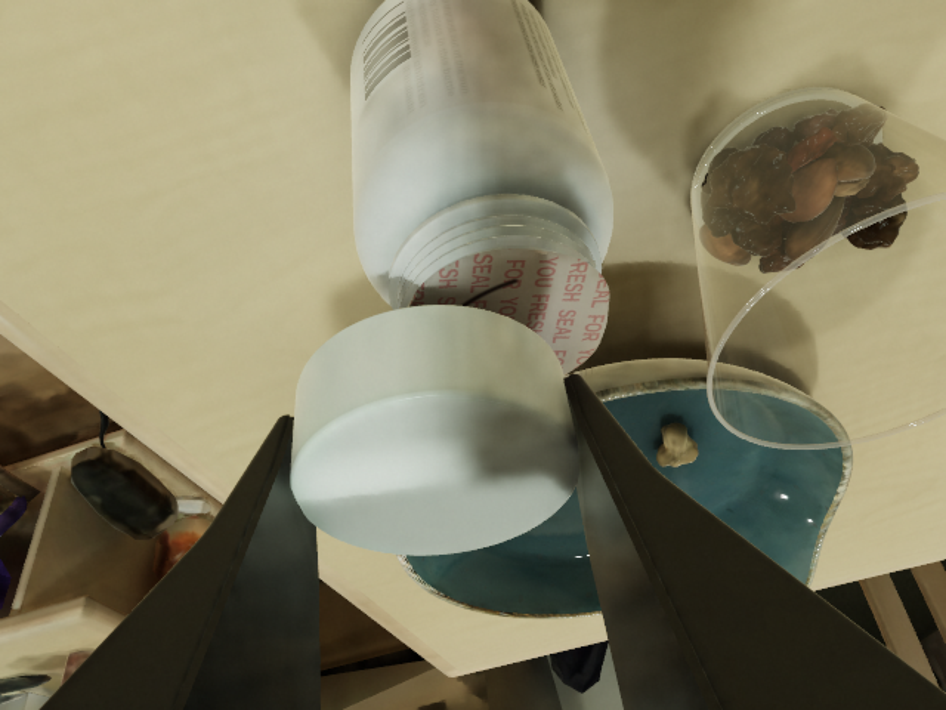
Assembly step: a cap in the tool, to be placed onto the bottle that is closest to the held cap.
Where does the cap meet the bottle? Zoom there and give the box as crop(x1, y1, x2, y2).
crop(120, 130, 700, 710)
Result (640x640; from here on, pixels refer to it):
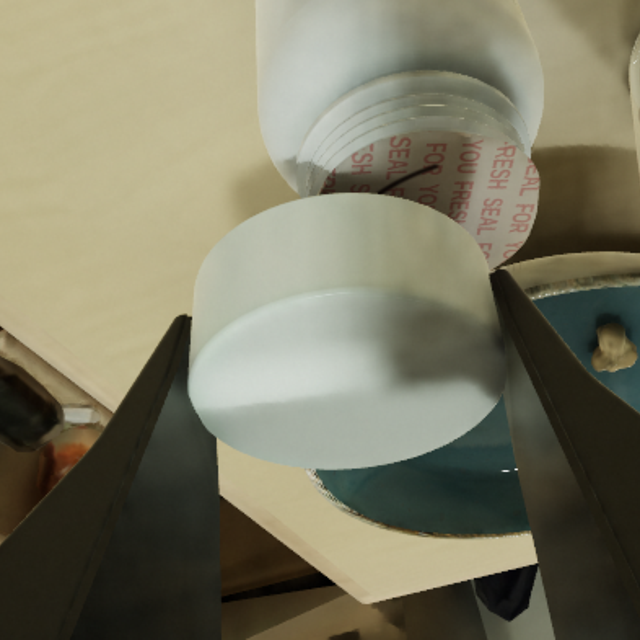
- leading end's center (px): [344, 298]
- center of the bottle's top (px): [426, 223]
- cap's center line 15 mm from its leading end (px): [350, 382]
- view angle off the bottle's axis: 48°
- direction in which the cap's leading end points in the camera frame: [-0.10, -0.73, 0.67]
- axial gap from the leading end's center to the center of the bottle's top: 9 mm
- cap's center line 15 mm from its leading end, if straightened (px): [353, 383]
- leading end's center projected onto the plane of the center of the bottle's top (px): [339, 251]
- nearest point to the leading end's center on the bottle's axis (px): [436, 270]

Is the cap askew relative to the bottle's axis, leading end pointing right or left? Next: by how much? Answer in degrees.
right, 1°

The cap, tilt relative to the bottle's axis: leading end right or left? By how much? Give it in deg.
right, 1°

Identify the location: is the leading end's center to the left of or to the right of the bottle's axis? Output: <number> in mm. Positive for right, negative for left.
-14

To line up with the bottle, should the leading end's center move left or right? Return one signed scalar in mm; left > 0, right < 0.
-14

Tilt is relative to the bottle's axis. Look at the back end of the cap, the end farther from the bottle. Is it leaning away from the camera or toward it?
Toward it

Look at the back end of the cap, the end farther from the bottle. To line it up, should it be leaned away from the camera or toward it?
Away

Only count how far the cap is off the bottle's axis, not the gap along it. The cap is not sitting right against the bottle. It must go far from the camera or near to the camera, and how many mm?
Near to the camera, by 3 mm.

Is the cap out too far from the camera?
Yes
